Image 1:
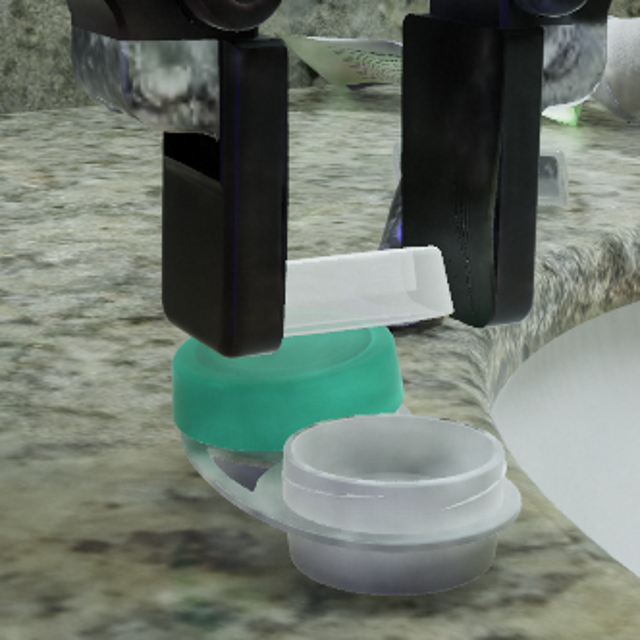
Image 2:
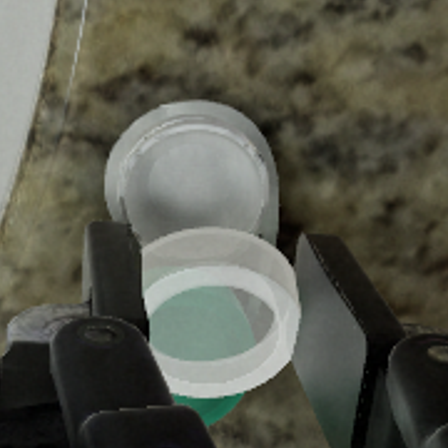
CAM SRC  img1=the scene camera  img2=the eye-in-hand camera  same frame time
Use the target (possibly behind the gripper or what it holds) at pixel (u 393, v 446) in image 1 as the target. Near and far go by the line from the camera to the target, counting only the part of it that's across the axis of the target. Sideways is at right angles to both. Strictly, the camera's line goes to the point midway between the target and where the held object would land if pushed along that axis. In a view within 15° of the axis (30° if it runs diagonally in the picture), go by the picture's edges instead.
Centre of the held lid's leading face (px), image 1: (329, 327)
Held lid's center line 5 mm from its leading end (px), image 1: (325, 288)
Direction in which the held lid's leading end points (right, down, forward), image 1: [0.11, 0.99, -0.06]
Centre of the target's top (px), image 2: (194, 195)
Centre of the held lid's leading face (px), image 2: (204, 299)
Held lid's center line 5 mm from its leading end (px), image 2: (208, 319)
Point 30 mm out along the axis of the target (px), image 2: (223, 270)
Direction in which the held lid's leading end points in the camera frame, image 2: [0.02, -0.51, 0.86]
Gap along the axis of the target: 12 mm
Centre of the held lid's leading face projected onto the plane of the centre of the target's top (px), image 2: (194, 268)
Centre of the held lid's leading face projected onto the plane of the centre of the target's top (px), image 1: (328, 416)

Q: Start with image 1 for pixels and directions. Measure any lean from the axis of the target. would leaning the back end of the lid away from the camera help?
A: no

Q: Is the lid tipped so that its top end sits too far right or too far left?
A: left

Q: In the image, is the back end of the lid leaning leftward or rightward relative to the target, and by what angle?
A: Leftward, 7°

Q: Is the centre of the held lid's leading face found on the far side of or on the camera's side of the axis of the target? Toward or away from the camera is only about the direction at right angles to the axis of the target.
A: Far side

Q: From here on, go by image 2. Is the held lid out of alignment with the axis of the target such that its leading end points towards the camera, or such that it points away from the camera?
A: Towards

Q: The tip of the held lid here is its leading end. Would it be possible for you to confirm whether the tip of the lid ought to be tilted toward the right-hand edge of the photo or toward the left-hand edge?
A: It ought to be tilted toward the left-hand edge.
